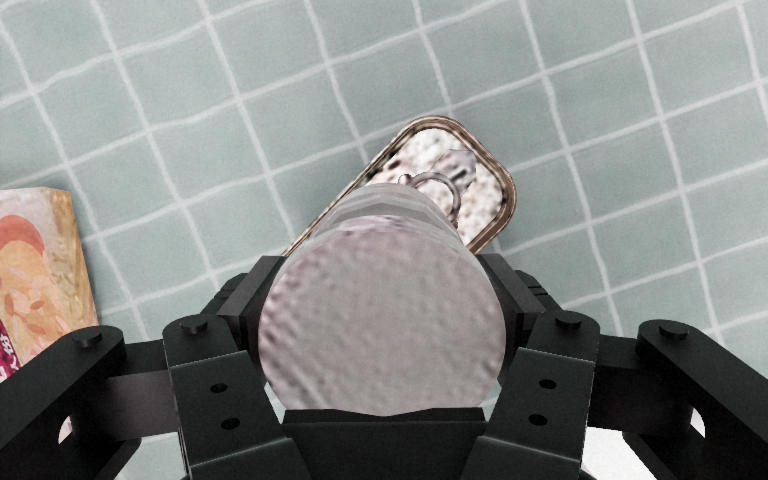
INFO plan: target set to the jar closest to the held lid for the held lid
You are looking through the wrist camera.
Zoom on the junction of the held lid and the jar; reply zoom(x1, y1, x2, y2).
zoom(250, 90, 630, 470)
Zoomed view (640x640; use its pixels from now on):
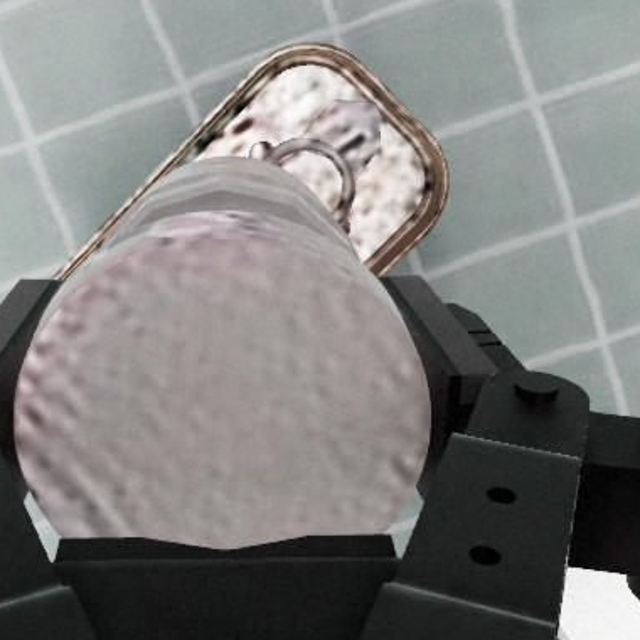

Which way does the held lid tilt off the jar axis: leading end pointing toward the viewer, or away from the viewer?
toward

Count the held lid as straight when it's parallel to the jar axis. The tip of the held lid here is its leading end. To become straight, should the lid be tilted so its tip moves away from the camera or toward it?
It should be tilted so its tip moves away from the camera.

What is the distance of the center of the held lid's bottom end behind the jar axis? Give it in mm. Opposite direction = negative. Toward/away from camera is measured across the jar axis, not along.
2.1

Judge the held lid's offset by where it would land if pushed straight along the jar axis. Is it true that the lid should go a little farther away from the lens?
No

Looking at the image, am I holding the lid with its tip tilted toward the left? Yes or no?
Yes

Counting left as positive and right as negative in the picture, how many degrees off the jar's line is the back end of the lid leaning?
-2.3°
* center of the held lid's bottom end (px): (221, 395)
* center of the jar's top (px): (226, 325)
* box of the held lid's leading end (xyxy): [27, 209, 416, 557]
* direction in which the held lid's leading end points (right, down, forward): [-0.01, -0.34, 0.94]
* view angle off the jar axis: 16.2 degrees
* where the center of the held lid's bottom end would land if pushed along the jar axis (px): (225, 338)
